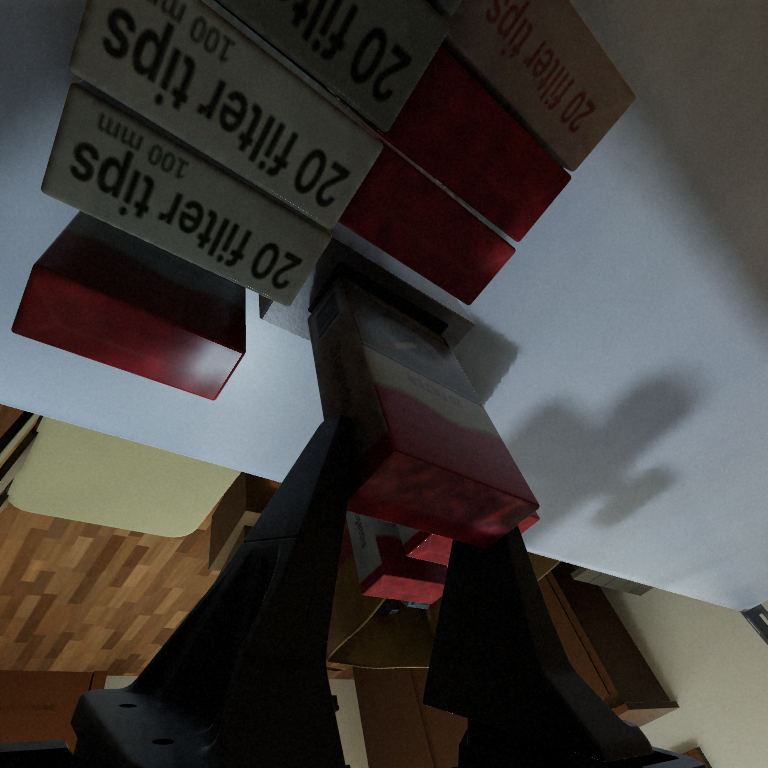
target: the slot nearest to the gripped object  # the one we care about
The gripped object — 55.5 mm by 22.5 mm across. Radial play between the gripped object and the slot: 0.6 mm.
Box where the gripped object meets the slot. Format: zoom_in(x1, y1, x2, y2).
zoom_in(160, 210, 590, 640)
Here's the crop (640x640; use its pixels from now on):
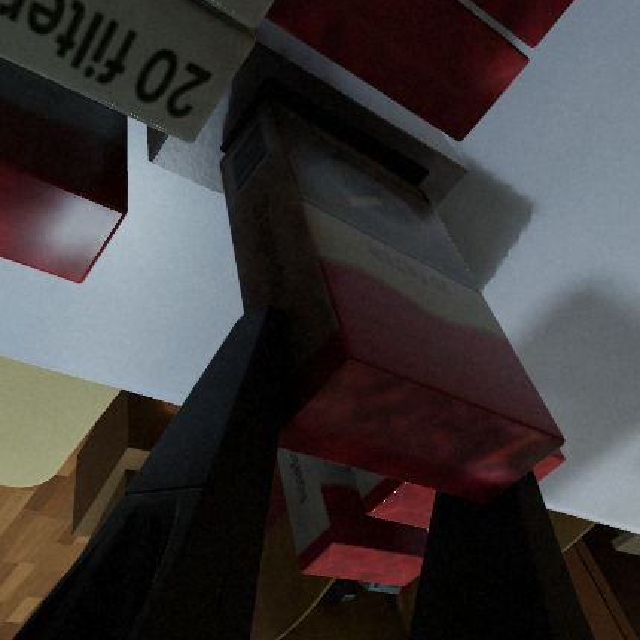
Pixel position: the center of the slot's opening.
(330, 161)
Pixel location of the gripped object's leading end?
(326, 177)
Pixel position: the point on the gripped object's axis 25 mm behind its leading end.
(347, 231)
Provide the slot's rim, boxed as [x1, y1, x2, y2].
[218, 75, 430, 230]
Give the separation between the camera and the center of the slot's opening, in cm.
18.5 cm
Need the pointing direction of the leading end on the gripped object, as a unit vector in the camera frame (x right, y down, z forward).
[-0.21, -0.63, 0.75]
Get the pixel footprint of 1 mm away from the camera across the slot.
3.1
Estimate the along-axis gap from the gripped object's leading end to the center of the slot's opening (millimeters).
3
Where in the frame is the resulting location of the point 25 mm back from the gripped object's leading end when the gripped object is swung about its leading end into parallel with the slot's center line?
(349, 230)
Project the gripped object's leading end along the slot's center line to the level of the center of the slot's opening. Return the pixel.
(324, 171)
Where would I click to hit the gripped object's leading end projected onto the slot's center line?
(332, 166)
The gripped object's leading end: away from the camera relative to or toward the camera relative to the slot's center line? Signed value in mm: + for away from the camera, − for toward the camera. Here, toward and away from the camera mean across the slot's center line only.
2
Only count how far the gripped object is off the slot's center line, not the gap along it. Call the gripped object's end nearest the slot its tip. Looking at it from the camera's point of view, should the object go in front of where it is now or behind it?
front
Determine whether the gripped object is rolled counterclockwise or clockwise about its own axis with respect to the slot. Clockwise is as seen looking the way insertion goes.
Clockwise
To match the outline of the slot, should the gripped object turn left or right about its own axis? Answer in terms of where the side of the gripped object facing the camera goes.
Left
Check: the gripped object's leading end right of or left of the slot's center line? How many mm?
3 mm left
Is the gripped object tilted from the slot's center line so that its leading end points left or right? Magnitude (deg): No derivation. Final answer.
1.2° right
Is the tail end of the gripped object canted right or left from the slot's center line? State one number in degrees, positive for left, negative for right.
1.2
